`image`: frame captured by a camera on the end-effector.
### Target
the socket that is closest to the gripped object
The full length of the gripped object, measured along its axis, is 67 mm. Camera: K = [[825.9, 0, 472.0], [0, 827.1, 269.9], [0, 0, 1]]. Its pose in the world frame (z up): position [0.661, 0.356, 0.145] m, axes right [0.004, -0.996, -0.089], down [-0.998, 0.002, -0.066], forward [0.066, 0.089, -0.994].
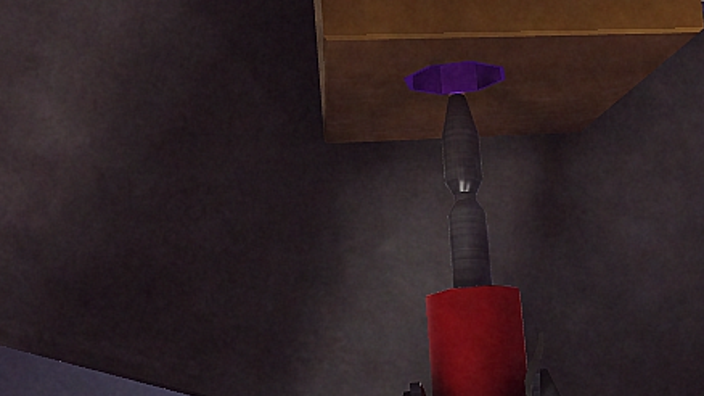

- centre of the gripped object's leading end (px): (456, 95)
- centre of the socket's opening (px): (455, 78)
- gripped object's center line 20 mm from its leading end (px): (466, 216)
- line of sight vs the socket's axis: 73 degrees
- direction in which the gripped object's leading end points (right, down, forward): [-0.08, -0.98, 0.20]
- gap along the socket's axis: 5.3 mm
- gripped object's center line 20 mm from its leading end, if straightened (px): (467, 219)
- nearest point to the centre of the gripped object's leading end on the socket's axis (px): (458, 109)
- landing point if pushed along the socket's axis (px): (453, 63)
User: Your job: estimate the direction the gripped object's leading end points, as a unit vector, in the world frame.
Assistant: [0.99, 0.10, -0.12]
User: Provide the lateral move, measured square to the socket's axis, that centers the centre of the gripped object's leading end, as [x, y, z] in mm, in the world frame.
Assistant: [-0.1, 0.6, -7.9]
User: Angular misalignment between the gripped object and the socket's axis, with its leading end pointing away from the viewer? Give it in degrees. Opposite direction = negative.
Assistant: 7
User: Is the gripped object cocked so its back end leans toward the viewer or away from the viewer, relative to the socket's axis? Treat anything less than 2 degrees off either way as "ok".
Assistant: toward
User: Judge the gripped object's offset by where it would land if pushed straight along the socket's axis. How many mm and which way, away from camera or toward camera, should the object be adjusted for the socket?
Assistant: 7.9 mm away from the camera.
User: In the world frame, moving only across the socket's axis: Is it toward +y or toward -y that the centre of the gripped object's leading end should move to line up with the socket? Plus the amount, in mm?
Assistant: 0.6 mm +y
